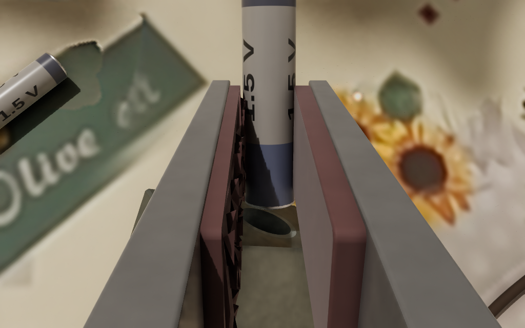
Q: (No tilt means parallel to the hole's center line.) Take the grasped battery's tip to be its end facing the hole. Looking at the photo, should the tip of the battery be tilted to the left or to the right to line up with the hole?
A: To the left.
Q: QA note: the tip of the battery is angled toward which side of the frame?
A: Right
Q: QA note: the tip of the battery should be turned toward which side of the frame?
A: Left
